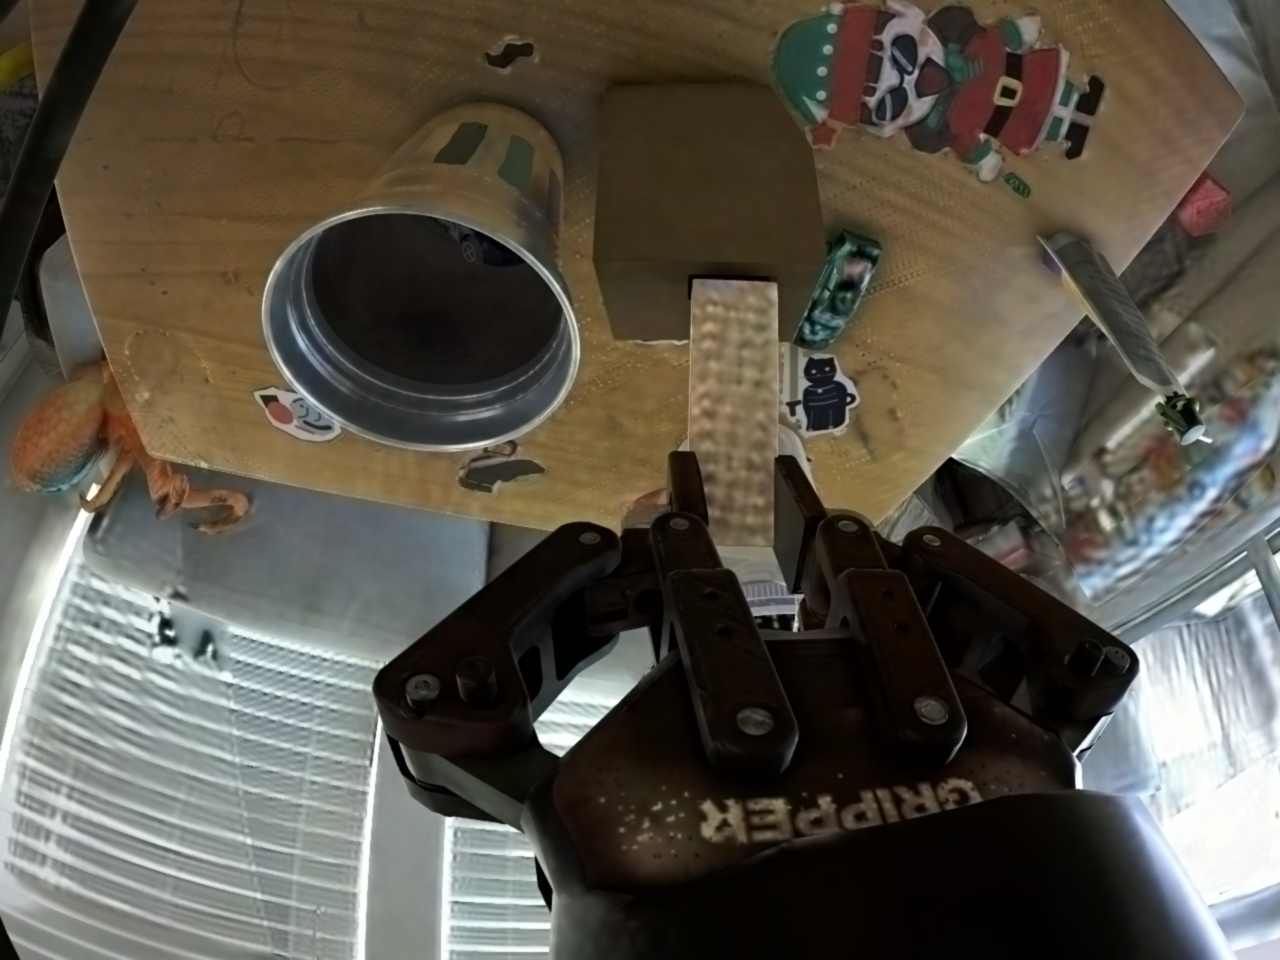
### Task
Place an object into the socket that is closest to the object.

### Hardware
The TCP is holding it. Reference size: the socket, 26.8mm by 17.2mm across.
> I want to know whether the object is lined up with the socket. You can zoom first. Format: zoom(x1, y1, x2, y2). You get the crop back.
zoom(530, 160, 1030, 660)
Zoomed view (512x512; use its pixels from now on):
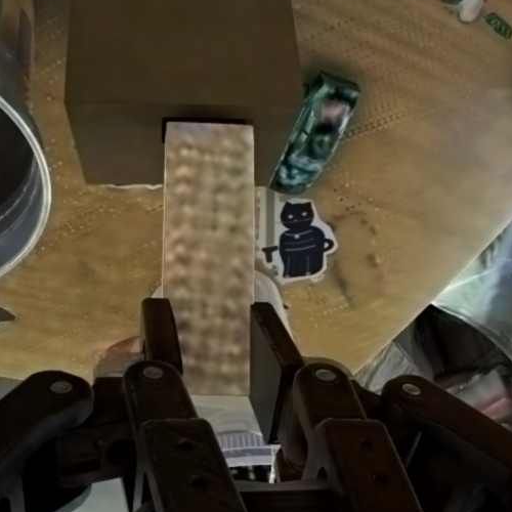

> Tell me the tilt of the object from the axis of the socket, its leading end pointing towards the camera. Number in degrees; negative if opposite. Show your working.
If it were straight, the object would be seen about 63° from end-on
It's seen about 69° from end-on
Its tail end leans 69 - 63 = 6° farther from the camera, so its leading end points closer to the camera
Final answer: 6

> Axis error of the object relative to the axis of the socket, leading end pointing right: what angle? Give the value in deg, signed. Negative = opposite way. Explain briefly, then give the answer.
Leading end at (207, 131)
50 mm back along its center line: (206, 303)
If it were straight, that would be at (212, 300)
The difference has a component of 5.8 px left
At about 3.68 px/mm, that's 5.8 / 3.68 = 1.6 mm
Its tail end leans asin(1.6 / 50) = 2° that way, so its leading end points right
Final answer: 2

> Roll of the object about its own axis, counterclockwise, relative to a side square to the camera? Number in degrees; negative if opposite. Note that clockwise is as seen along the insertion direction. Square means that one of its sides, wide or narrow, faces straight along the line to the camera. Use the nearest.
-5

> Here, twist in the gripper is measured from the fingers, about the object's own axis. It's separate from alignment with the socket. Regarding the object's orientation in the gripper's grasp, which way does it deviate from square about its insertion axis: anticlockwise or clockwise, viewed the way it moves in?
Anticlockwise

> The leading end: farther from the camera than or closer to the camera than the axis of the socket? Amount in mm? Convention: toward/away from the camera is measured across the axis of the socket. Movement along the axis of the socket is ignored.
Closer, 6.6 mm

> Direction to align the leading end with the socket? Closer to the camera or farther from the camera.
Farther
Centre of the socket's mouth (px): (206, 131)
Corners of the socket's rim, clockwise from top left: (162, 117), (254, 119), (246, 144), (161, 143)
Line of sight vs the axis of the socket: 63 degrees
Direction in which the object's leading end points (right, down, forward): [0.03, -1.00, 0.05]
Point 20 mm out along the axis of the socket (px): (208, 192)
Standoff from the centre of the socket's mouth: 3.5 mm
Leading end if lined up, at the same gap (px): (206, 141)
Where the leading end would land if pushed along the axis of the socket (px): (207, 120)
